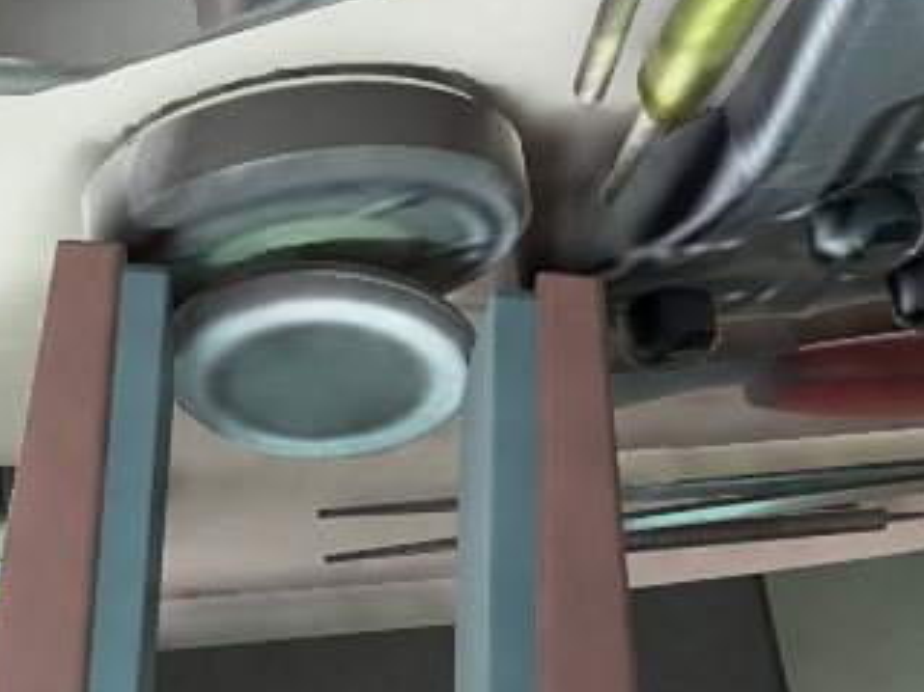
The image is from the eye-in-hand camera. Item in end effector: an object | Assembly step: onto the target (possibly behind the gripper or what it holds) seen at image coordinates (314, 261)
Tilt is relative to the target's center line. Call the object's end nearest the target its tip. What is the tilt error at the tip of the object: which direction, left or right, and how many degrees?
Right, 9°
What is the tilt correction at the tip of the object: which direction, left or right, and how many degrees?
Left, 9°
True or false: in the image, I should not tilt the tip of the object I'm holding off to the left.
False
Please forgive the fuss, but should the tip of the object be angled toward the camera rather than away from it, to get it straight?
Yes
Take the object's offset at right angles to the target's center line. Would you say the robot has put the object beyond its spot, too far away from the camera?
Yes
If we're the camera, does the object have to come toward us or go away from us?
toward us
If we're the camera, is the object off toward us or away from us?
away from us
